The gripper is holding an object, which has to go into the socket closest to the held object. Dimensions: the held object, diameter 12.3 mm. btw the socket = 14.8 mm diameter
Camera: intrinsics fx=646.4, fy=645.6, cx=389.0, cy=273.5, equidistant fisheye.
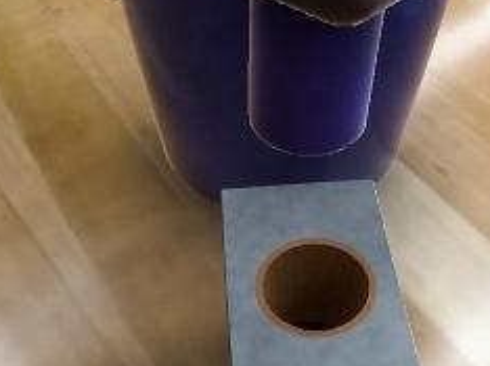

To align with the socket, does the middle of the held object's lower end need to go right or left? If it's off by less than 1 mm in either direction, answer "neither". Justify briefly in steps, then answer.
Leading end at (307, 119), socket at (316, 285)
Gap along the axis ≈ 28.7 mm
Pushed straight in, it lands at (302, 280)
Its miss has a component of 14.0 px left
Scale that way ≈ 7.21 px/mm
Offset = 14.0 / 7.21 = 1.9 mm
Answer: right
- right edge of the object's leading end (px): (365, 123)
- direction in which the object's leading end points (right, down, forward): [-0.15, 0.60, 0.78]
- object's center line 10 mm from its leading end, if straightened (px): (311, 40)
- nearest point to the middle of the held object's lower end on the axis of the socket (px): (325, 124)
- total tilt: 1 degree
